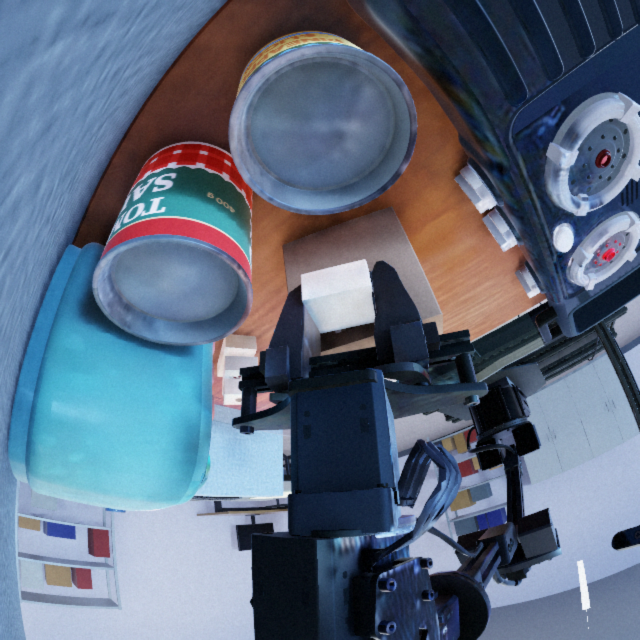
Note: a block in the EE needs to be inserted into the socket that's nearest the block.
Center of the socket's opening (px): (361, 310)
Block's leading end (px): (348, 314)
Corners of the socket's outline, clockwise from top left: (330, 307), (386, 289), (395, 314), (335, 333)
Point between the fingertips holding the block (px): (340, 284)
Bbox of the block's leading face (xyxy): [318, 296, 380, 334]
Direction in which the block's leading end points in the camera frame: [0.28, 0.52, 0.81]
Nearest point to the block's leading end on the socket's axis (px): (360, 308)
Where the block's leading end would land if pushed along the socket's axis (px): (349, 316)
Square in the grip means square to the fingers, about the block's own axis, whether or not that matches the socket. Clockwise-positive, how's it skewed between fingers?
-2°
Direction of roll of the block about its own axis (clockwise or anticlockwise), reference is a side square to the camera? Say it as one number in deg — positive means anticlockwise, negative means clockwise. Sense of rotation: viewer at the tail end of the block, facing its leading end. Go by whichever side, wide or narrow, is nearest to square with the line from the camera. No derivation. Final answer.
-11
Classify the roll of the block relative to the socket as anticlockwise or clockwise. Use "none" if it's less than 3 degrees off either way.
Clockwise
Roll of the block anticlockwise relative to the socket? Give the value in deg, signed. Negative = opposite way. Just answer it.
-5
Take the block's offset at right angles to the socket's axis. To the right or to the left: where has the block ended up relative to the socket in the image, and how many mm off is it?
To the left, 7.1 mm
